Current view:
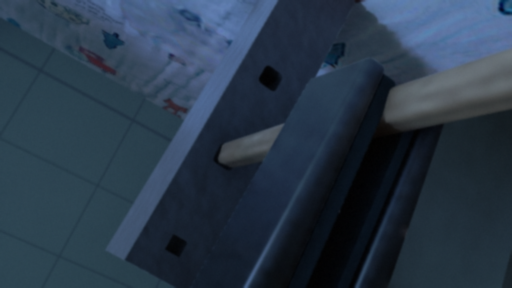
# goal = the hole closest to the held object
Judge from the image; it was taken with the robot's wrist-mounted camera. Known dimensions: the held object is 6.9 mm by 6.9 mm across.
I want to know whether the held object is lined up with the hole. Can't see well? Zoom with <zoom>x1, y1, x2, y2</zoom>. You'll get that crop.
<zoom>160, 140, 270, 250</zoom>
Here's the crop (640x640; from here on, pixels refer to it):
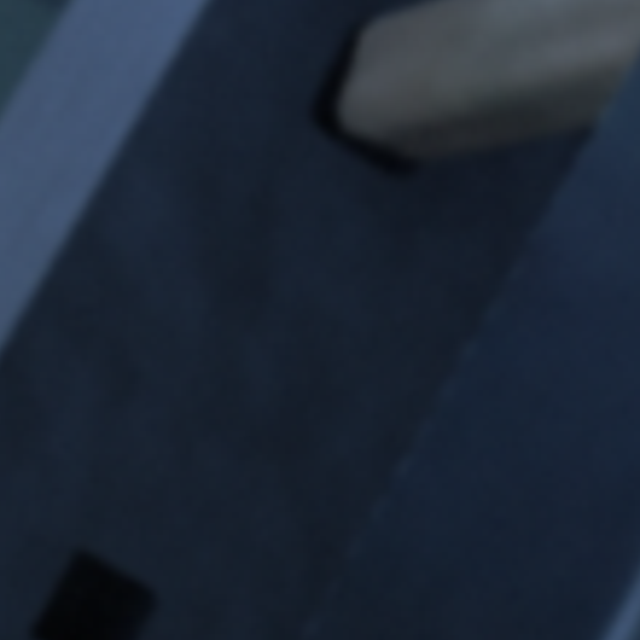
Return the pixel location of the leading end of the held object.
(391, 94)
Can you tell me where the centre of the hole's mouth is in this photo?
(386, 98)
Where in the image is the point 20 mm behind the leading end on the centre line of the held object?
(532, 55)
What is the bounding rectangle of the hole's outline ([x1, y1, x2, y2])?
[301, 8, 470, 188]
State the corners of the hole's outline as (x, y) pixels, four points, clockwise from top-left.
(364, 8), (470, 78), (409, 188), (301, 119)
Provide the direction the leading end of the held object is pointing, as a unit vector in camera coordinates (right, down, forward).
[-0.41, 0.12, 0.91]
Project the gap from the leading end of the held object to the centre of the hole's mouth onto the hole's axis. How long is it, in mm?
10.4 mm
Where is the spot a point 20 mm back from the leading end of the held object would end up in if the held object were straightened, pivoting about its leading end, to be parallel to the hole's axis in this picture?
(525, 51)
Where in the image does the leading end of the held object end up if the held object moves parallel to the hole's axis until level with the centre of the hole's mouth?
(332, 112)
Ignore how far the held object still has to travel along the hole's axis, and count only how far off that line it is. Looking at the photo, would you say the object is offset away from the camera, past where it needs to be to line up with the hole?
No
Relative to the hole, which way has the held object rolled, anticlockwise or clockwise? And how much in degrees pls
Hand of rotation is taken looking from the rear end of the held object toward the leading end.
12 degrees anticlockwise
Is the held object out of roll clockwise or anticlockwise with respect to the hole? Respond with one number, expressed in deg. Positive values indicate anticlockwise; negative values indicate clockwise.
12
